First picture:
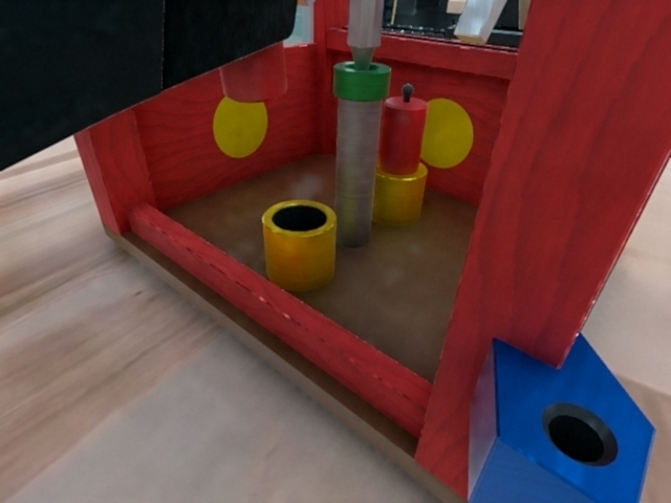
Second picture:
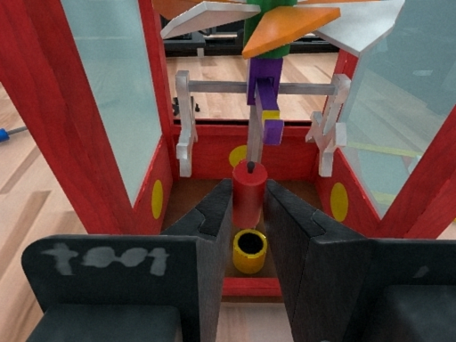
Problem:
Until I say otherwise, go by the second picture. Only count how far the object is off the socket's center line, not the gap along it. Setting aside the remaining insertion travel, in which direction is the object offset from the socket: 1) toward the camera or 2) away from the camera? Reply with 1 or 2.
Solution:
1

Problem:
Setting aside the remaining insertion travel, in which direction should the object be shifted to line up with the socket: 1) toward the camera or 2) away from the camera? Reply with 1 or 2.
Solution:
2

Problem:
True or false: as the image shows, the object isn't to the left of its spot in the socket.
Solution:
False

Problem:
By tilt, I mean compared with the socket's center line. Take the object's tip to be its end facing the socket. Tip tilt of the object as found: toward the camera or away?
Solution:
As found, the tip is tilted 4.8° away from the camera.

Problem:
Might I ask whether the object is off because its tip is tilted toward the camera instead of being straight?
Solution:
No
